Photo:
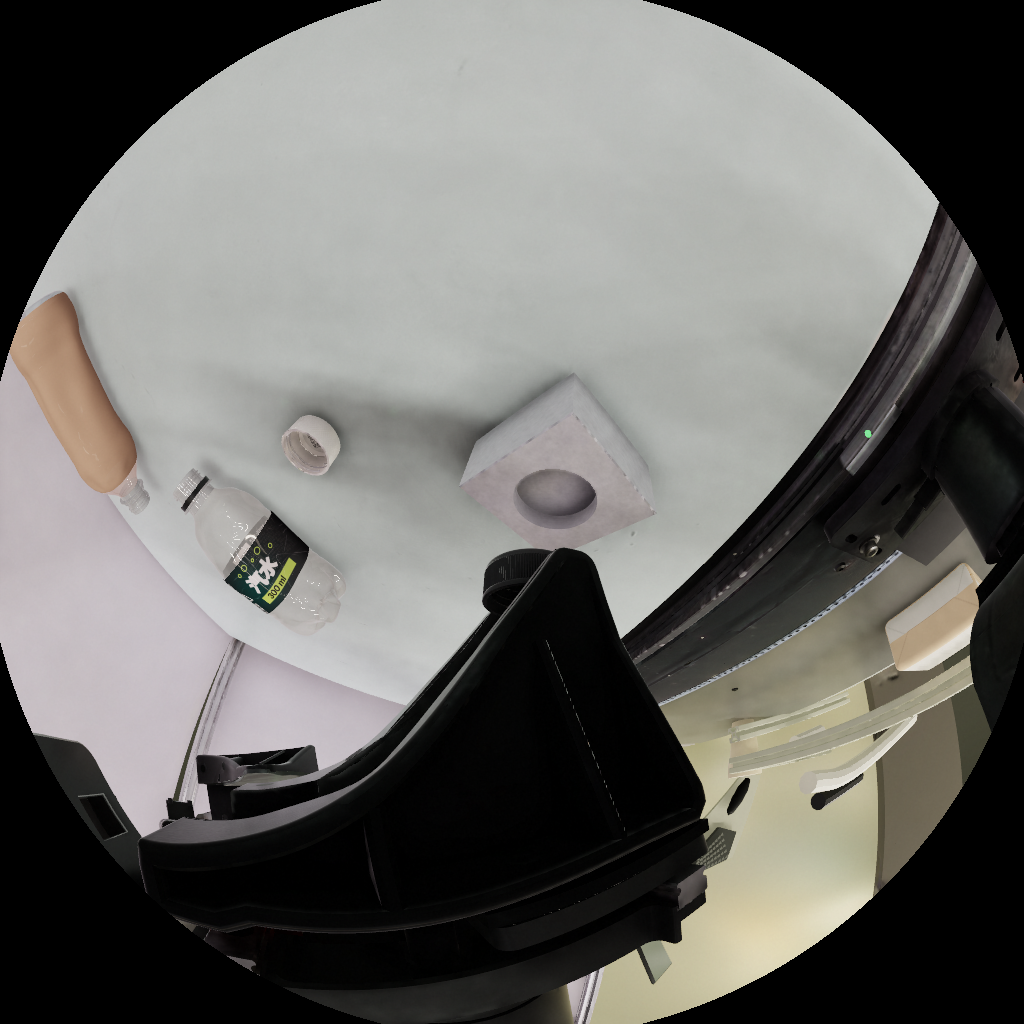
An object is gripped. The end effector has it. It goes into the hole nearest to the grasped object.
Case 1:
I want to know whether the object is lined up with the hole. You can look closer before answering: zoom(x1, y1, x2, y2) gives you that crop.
zoom(430, 440, 640, 650)
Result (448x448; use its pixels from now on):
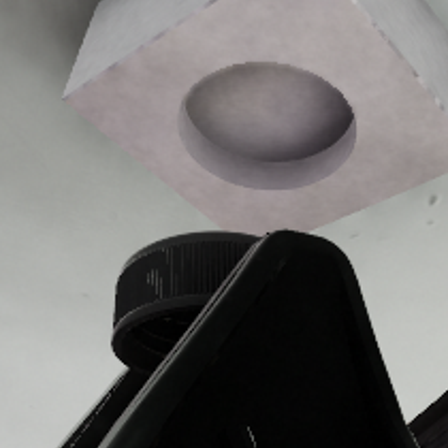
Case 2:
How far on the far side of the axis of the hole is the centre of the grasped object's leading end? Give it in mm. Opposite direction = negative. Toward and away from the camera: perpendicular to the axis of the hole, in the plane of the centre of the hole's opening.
+1.9
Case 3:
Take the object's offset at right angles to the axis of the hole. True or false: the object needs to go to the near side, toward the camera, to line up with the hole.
True
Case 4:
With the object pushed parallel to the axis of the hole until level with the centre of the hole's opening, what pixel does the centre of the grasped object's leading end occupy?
[233, 134]
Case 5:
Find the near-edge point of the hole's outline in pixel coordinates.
[276, 62]
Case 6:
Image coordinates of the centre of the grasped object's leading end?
[212, 275]
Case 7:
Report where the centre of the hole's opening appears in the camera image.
[266, 131]
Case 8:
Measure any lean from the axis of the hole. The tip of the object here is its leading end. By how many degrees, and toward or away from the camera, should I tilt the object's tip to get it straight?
5.3 degrees, away from the camera.
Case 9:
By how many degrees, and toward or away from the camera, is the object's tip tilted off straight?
5.3 degrees, toward the camera.
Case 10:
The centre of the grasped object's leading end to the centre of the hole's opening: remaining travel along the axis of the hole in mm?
30.7 mm
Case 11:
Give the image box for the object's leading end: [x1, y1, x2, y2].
[118, 225, 306, 315]
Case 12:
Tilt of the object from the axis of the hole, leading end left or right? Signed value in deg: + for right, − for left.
-8.2
